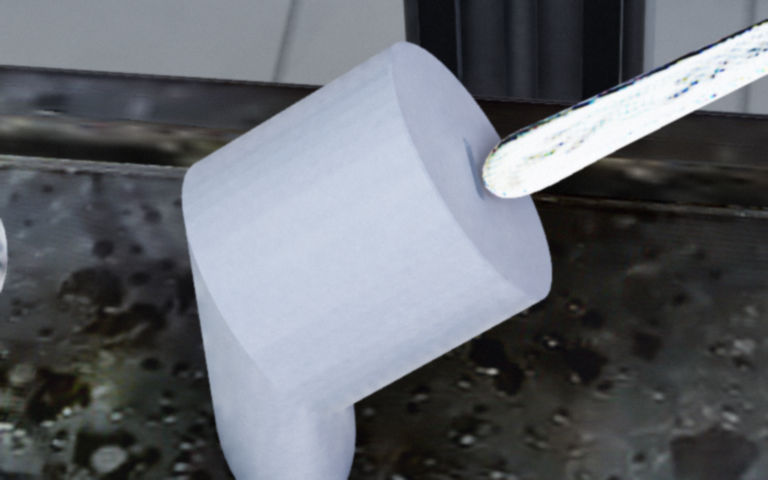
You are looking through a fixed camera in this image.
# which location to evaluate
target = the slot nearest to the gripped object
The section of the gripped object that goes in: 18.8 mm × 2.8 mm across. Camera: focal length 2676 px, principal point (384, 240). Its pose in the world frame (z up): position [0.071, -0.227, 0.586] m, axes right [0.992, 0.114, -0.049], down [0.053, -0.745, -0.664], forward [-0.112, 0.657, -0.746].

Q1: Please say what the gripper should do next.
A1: Swing the gripped object's back end 5° toward the top of the picture and 2° toward the viewer, pivoting on its leading end. Move the gripped object 3.7 mm toward the top of the picture and 2.1 mm away from the viewer. Then slide it straight in.

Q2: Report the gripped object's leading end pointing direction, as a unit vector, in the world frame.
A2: [-0.87, -0.22, -0.43]

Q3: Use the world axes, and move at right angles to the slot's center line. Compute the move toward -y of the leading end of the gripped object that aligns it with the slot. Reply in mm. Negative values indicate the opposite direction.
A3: -3.8

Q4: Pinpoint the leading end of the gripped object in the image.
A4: (483, 181)

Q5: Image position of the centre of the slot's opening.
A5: (473, 168)

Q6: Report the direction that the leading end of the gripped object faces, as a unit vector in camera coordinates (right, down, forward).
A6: [-0.87, 0.41, 0.28]

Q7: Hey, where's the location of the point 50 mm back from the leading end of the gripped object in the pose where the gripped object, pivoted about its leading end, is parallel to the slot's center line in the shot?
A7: (666, 76)

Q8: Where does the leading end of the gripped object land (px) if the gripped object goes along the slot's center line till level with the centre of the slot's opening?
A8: (479, 183)
